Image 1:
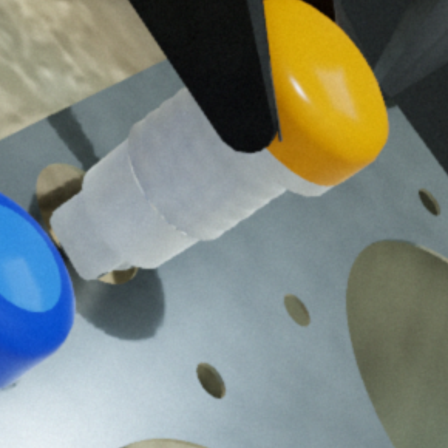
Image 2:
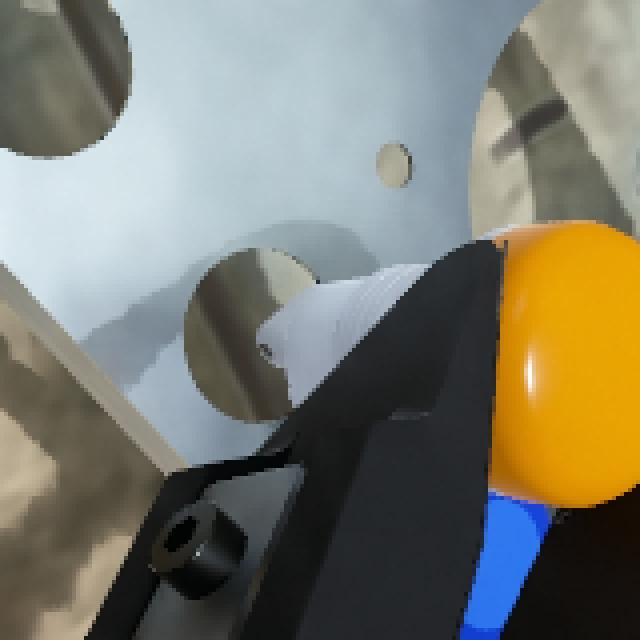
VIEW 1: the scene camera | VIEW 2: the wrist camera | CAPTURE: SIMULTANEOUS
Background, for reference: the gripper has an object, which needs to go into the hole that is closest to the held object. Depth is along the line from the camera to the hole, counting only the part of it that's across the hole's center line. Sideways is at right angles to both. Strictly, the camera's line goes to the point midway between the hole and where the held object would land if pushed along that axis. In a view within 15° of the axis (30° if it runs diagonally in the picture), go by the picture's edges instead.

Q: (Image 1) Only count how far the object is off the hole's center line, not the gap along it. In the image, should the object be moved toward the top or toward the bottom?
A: Top
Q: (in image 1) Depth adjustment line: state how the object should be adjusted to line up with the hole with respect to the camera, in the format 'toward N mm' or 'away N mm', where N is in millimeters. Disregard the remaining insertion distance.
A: away 5.6 mm
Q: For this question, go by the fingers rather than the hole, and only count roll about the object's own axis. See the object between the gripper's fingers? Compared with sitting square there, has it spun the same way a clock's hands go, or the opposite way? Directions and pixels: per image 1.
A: It has spun the same way as a clock's hands, by 12.4°.
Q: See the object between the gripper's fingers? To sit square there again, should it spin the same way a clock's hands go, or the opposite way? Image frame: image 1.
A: It should spin the opposite way to a clock's hands, by 12.4°.
